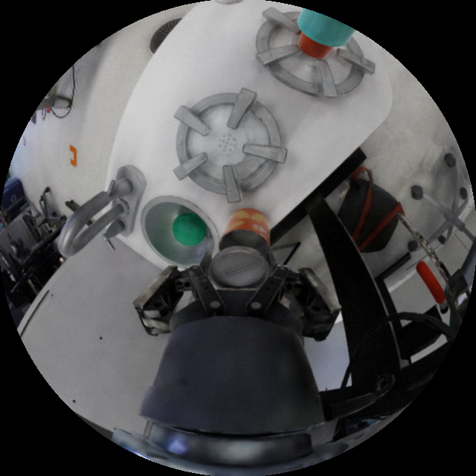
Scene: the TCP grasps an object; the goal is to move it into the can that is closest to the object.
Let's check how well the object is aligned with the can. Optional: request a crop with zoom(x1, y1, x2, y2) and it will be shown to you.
zoom(180, 180, 300, 300)
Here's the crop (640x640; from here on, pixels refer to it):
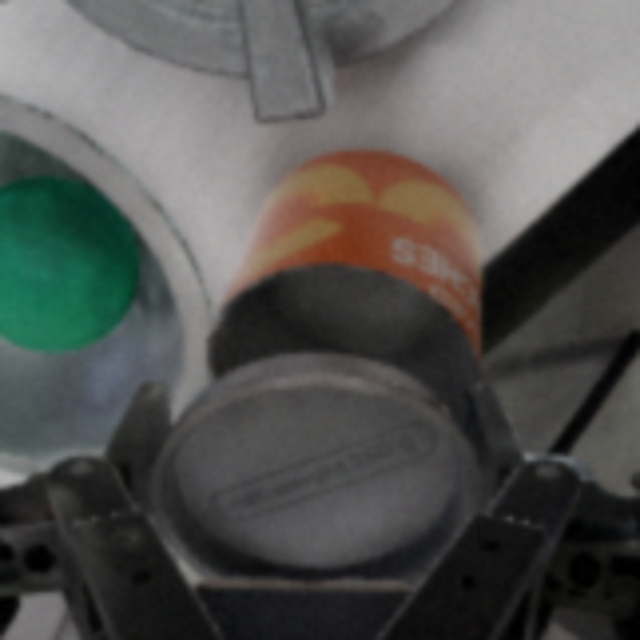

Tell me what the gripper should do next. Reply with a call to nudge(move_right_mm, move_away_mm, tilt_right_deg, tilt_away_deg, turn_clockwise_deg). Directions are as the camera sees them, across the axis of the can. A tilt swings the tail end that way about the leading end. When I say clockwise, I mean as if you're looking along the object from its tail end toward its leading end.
nudge(1.0, 3.5, -8, 5, 0)
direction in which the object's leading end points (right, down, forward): [0.01, -0.55, 0.84]
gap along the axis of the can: 33.6 mm
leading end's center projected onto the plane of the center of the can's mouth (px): (339, 366)
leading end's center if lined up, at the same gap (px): (318, 484)
